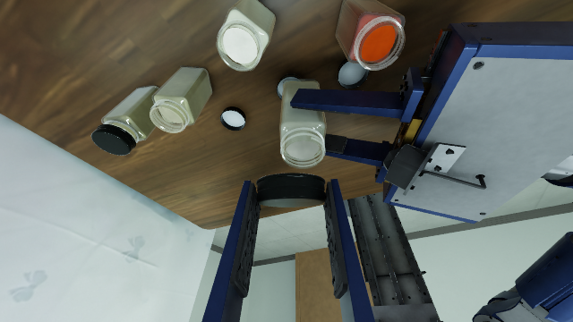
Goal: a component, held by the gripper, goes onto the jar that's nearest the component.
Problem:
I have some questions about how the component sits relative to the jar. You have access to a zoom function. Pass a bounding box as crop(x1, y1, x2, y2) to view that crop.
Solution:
crop(210, 60, 400, 250)
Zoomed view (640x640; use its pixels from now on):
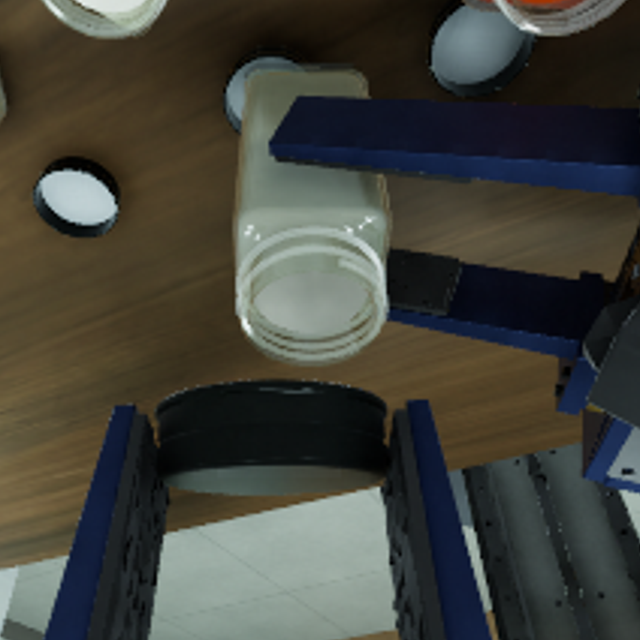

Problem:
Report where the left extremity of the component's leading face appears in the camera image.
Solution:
(157, 413)

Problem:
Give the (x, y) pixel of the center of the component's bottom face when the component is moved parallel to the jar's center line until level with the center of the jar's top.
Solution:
(272, 259)

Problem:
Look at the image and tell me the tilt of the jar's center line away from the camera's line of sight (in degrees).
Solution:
45

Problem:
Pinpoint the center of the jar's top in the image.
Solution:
(312, 321)

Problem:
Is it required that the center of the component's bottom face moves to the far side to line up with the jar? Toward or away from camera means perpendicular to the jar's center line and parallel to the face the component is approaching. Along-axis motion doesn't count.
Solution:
Yes

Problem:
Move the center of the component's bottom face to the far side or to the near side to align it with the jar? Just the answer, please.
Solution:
Far side

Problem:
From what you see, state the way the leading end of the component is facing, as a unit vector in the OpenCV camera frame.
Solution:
[-0.01, -0.94, 0.34]

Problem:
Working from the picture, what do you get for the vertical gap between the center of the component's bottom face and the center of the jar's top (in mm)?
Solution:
42.6

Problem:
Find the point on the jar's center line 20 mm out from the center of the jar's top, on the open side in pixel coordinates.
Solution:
(315, 384)

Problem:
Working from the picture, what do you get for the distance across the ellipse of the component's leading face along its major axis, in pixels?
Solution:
232

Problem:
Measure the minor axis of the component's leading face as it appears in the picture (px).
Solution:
56

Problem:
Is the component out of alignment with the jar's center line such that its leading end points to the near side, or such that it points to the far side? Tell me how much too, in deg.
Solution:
23° to the near side

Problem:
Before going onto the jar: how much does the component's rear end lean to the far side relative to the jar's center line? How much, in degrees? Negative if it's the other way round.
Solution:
23

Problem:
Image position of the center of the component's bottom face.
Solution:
(270, 411)

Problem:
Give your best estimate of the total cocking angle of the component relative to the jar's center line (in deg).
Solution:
23
